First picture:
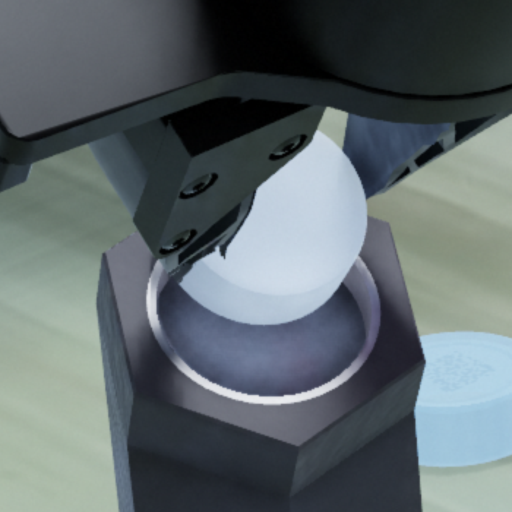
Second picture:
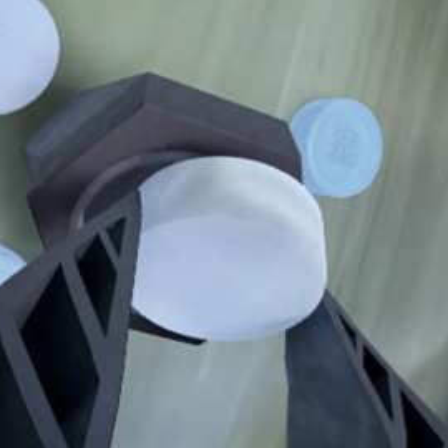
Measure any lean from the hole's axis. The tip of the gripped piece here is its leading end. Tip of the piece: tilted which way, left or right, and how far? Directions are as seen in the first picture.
9° to the left
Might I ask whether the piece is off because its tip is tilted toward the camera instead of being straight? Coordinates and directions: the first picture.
No
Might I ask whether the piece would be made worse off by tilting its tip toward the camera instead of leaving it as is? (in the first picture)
No
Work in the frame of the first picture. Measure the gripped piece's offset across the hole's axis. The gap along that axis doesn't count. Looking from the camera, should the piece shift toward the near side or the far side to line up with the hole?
Near side
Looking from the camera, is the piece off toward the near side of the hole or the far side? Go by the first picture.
Far side
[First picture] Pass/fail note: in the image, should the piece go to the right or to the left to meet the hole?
To the right
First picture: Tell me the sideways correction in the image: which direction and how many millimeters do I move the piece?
Right, 3.7 mm
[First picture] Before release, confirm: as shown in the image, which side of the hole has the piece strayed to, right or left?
Left
